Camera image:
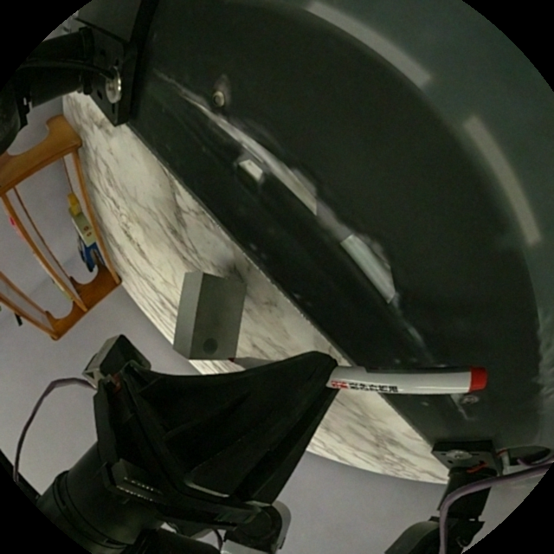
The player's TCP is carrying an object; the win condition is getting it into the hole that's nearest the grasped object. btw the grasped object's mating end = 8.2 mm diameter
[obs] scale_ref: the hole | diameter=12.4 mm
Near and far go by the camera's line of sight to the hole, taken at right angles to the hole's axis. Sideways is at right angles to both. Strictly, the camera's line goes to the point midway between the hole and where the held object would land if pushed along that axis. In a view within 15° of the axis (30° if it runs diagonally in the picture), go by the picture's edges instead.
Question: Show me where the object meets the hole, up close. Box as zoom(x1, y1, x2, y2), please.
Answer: zoom(180, 330, 280, 430)
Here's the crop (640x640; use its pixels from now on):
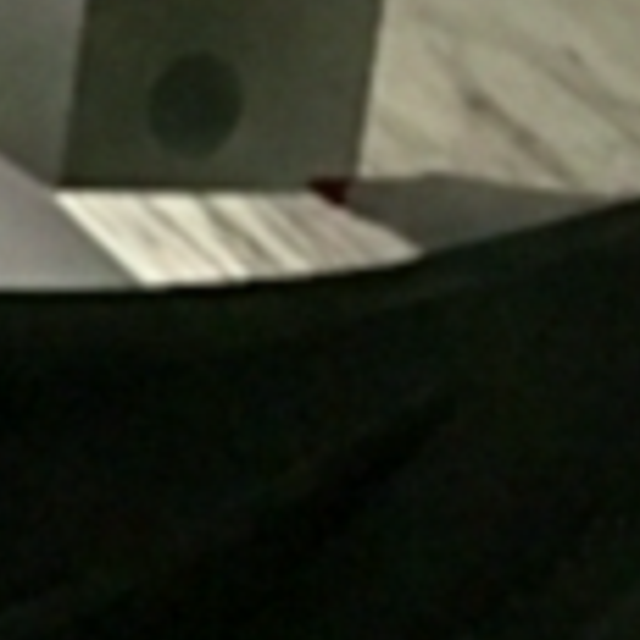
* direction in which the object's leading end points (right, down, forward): [-0.83, 0.08, 0.56]
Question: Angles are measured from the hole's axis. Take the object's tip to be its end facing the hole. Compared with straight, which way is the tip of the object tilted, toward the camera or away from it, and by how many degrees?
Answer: Toward the camera, 5°
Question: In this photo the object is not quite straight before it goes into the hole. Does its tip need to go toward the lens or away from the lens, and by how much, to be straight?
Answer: Away from the lens, 5°
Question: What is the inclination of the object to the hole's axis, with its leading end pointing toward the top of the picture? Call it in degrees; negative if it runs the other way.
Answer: -9
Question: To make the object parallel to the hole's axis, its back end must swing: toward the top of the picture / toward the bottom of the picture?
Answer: down
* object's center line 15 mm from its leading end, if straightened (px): (406, 229)
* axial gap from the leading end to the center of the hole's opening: 23 mm
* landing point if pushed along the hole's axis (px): (189, 129)
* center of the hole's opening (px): (196, 105)
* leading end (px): (310, 186)
